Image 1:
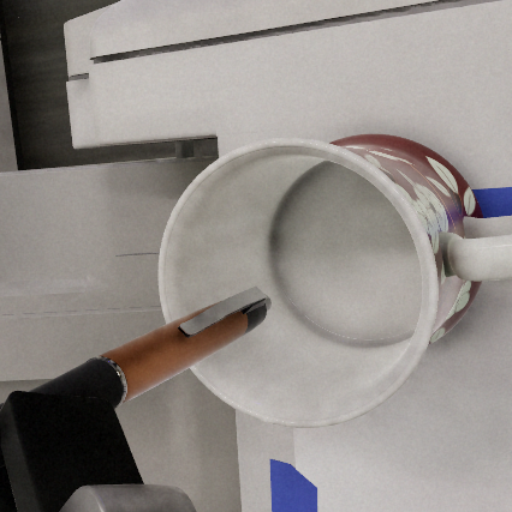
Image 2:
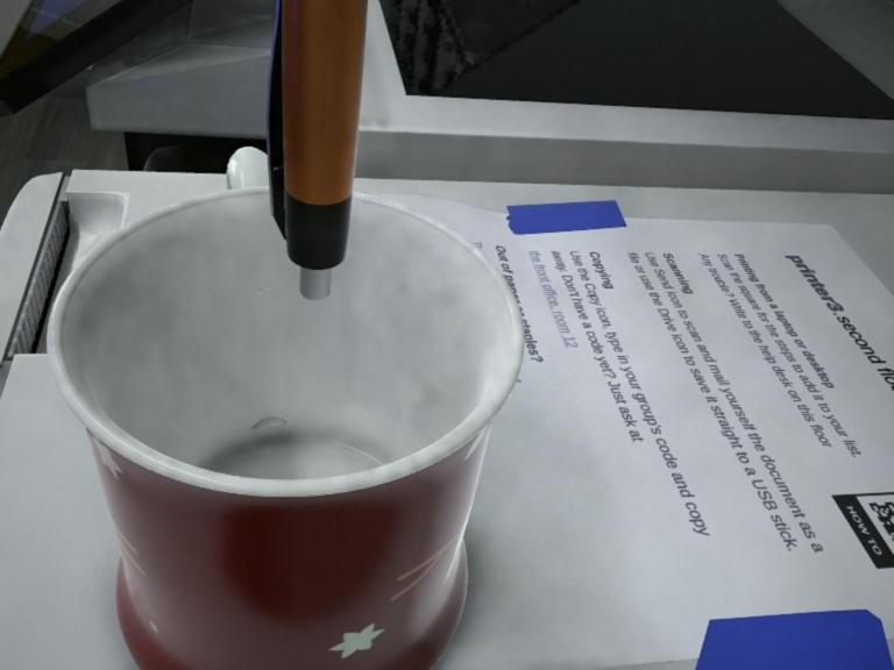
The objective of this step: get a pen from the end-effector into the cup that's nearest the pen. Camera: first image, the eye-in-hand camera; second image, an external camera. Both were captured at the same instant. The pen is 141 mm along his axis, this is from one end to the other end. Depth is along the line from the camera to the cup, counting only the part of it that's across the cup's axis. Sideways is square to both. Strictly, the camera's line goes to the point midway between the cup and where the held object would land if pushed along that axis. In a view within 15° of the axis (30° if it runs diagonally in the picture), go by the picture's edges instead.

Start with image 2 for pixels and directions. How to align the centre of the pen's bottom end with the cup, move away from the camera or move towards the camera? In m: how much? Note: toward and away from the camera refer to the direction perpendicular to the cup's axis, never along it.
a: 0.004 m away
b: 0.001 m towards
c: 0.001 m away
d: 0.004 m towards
a
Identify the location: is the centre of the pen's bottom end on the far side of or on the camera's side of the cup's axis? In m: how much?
0.004 m to the camera's side
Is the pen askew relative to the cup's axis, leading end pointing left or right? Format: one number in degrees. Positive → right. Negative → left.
0
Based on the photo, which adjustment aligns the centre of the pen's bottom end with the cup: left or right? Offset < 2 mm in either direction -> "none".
Left
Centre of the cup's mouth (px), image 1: (284, 286)
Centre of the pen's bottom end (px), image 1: (263, 302)
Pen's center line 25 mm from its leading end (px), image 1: (227, 320)
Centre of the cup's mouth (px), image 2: (295, 307)
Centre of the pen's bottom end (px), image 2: (315, 292)
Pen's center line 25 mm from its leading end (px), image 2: (319, 180)
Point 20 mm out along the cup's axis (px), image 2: (296, 225)
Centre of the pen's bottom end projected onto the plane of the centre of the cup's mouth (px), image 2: (314, 321)
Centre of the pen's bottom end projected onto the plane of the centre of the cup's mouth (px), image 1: (272, 297)
